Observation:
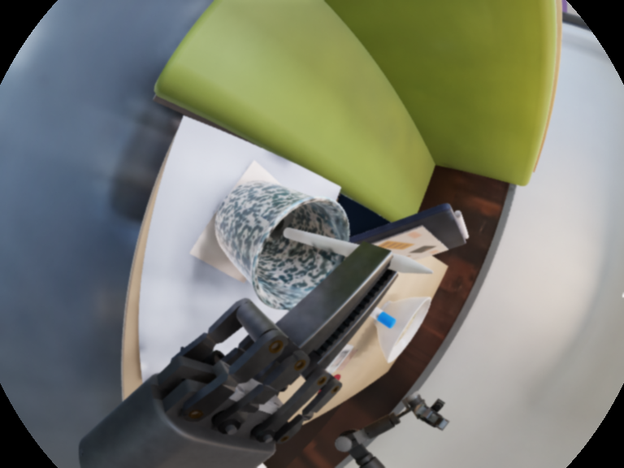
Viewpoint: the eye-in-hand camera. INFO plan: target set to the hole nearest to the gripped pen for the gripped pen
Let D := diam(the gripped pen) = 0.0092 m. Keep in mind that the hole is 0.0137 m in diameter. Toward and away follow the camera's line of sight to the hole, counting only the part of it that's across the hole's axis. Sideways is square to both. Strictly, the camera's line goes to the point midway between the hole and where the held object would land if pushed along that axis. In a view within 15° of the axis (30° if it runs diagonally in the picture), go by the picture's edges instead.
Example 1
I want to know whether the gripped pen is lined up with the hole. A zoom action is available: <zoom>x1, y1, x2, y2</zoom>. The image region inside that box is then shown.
<zoom>230, 180, 330, 280</zoom>
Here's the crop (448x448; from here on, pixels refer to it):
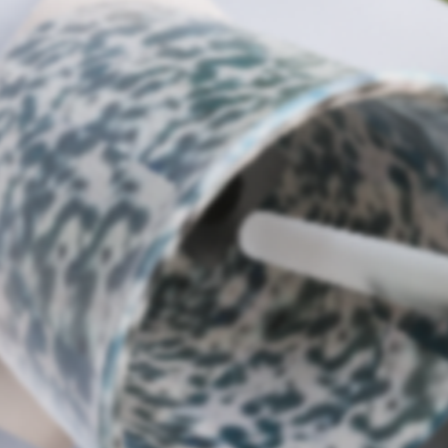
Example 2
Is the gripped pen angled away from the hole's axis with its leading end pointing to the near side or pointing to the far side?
far side
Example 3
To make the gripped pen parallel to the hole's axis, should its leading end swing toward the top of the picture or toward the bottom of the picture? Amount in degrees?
up, 9 degrees
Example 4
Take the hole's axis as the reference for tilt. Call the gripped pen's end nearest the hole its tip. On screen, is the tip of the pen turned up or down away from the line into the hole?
down
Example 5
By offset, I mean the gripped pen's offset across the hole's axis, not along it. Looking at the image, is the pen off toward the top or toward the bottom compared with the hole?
It's off toward the bottom of the image.
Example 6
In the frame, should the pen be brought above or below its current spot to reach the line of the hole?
Above
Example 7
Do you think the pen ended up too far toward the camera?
No
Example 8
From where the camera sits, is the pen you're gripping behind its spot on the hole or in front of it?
Behind
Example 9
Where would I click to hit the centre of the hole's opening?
(213, 193)
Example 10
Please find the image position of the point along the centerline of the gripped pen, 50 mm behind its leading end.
(429, 281)
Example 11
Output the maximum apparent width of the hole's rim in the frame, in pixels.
71 px
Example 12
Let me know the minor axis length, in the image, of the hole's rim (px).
53 px
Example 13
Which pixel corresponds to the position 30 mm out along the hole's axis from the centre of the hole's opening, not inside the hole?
(310, 250)
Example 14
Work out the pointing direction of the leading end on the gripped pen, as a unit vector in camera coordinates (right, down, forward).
[-0.64, -0.16, 0.75]
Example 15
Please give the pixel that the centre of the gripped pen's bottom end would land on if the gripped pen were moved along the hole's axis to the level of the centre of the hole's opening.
(232, 220)
